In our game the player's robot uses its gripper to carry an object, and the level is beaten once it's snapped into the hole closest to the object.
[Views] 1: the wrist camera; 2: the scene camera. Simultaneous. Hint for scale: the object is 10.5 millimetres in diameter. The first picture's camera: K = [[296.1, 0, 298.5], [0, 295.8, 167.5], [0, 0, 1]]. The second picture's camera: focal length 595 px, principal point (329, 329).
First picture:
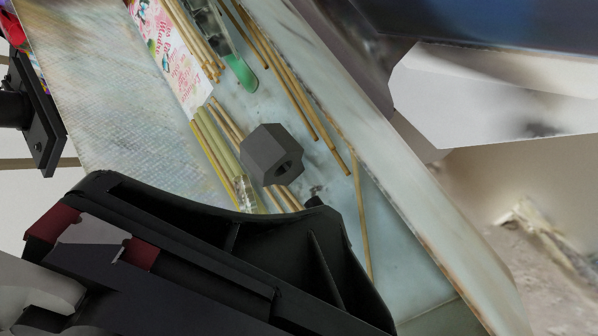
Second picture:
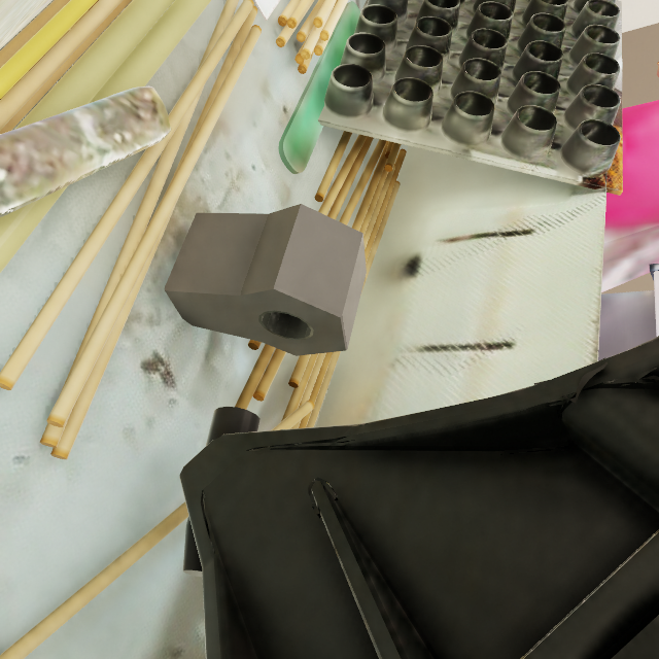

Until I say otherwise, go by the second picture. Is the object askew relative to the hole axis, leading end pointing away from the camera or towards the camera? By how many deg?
Away, 5 degrees

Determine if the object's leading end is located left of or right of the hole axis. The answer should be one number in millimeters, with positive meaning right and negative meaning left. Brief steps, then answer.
Leading end at (237, 416), hole at (286, 325)
Gap along the axis ≈ 24.7 mm
Pushed straight in, it lands at (267, 321)
Its miss has a component of 18.8 px left
Scale that way ≈ 4.15 px/mm
Offset = 18.8 / 4.15 = 4.5 mm
=> -4.5
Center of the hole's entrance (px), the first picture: (283, 168)
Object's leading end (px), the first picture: (311, 201)
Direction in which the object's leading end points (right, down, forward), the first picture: [-0.54, -0.72, 0.44]
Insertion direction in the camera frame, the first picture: [-0.62, -0.71, 0.34]
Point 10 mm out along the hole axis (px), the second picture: (274, 362)
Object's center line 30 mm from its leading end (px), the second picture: (205, 556)
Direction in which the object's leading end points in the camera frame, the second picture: [0.12, -0.84, 0.52]
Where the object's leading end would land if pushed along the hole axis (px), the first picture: (285, 171)
